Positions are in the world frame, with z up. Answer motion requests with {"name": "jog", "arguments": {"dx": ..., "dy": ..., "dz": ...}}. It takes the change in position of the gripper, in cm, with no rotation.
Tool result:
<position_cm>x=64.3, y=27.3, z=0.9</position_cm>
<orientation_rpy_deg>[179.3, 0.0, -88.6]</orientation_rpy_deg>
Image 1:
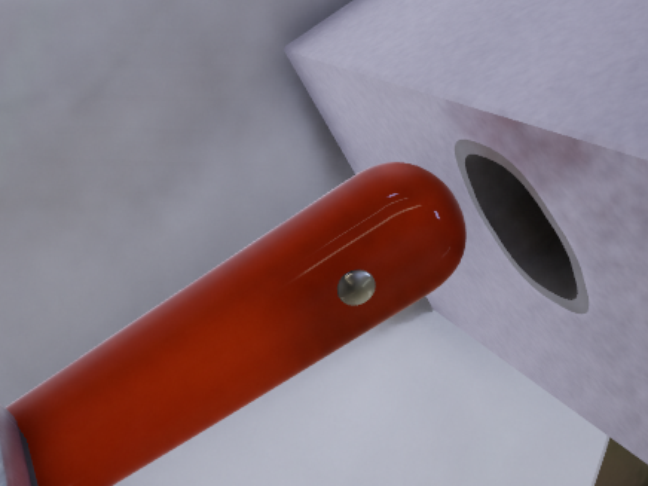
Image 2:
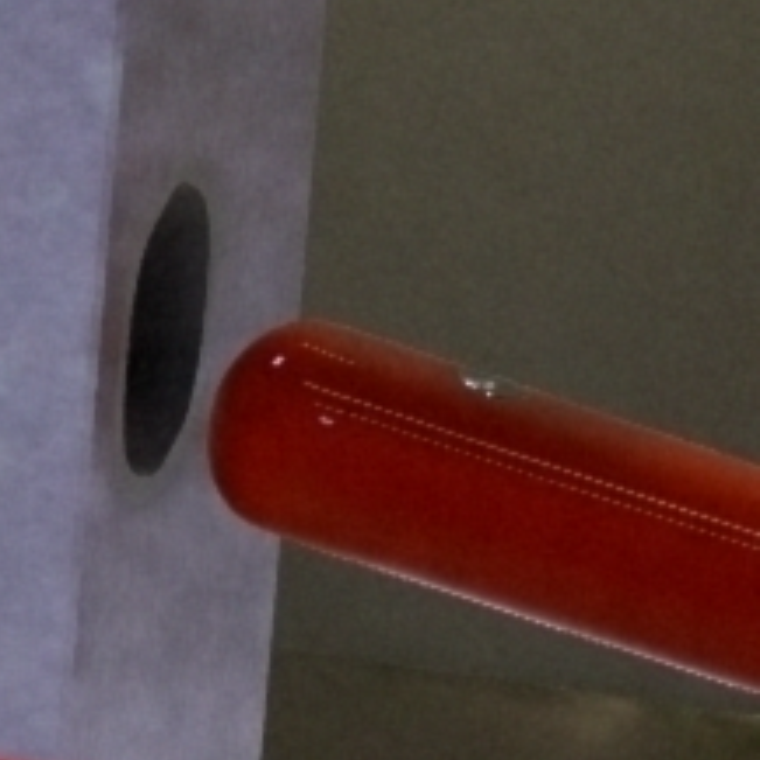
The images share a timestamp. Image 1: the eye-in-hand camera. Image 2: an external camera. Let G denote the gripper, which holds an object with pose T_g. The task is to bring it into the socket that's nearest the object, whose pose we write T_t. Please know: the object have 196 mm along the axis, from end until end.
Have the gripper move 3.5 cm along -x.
{"name": "jog", "arguments": {"dx": -3.5, "dy": 0.0, "dz": 0.0}}
